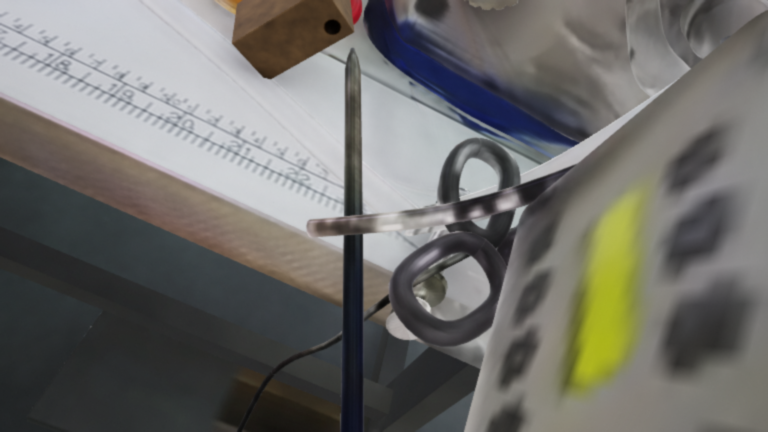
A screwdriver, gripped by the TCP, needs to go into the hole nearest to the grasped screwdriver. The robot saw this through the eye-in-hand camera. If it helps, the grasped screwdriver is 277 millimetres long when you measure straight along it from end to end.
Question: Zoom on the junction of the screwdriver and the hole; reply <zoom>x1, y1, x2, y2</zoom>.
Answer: <zoom>280, 0, 430, 150</zoom>
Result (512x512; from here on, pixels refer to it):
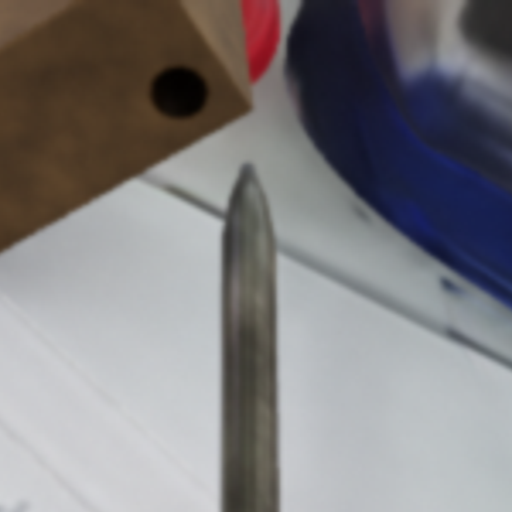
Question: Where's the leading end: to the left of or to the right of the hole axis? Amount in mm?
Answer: Right, 7.6 mm
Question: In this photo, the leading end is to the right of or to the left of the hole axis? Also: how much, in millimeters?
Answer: Right, 7.6 mm
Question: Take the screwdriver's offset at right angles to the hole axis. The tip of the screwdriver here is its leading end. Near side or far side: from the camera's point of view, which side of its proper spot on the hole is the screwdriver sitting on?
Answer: Near side
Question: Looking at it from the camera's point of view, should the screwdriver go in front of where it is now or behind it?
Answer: behind
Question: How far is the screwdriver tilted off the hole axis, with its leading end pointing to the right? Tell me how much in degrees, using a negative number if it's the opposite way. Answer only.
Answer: 5
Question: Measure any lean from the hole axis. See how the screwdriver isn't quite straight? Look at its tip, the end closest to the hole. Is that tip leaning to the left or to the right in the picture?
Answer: Right
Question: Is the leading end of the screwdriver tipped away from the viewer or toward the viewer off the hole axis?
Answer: Toward
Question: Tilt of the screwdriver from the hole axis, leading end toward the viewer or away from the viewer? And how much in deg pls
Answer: Toward, 9 degrees
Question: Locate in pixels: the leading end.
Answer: [248, 166]
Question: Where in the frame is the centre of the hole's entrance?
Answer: [179, 93]
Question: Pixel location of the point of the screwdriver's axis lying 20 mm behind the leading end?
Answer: [246, 291]
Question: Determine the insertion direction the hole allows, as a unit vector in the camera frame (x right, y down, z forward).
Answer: [-0.10, -0.78, 0.62]
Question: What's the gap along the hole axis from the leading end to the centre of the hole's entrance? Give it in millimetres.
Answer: 21.3 mm
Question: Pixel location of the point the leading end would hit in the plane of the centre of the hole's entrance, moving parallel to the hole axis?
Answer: [236, 69]
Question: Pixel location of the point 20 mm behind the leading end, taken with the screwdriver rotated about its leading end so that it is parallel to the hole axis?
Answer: [260, 268]
